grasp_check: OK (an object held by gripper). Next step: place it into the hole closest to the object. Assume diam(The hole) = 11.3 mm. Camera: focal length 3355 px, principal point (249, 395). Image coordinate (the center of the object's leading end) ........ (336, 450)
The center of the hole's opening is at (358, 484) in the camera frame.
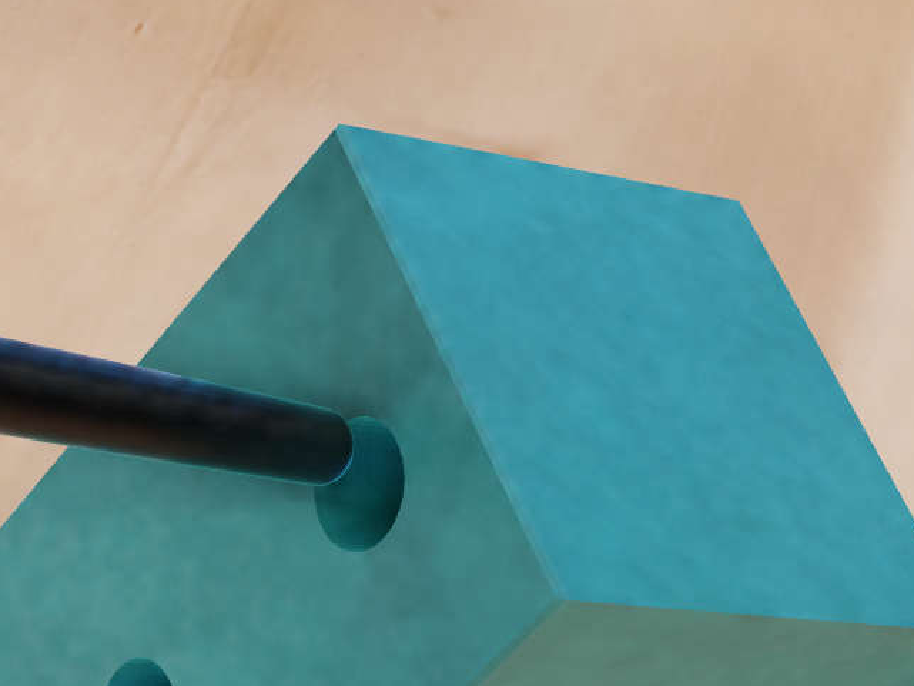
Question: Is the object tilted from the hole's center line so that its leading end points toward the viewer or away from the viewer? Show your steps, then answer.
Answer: If it were straight, the object would be seen about 49° from end-on
It's seen about 47° from end-on
Its back end leans 49 - 47 = 2° toward the viewer, so its leading end points away from the viewer
Final answer: Away

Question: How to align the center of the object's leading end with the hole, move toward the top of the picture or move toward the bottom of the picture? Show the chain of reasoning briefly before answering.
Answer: Leading end at (336, 450), hole at (358, 484)
Gap along the axis ≈ 2.0 mm
Pushed straight in, it lands at (353, 452)
Its miss has a component of 31.6 px toward the top of the picture
Scale that way ≈ 12.02 px/mm
Offset = 31.6 / 12.02 = 2.6 mm
Final answer: Down

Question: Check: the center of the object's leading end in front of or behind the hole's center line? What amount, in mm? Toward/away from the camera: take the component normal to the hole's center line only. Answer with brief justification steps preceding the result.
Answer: Leading end at (336, 450), hole at (358, 484)
Gap along the axis ≈ 2.0 mm
Pushed straight in, it lands at (353, 452)
Its miss has a component of 8.0 px away from the viewer
Scale that way ≈ 7.9 px/mm
Offset = 8.0 / 7.9 = 1.0 mm
Final answer: Behind, 1.0 mm

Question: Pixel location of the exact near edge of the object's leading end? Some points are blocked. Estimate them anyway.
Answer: (362, 452)

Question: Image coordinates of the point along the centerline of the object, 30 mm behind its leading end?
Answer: (54, 396)

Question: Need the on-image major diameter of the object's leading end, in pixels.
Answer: 77 px

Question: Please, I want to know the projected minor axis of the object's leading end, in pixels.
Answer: 52 px

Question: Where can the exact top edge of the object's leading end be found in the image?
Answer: (341, 411)
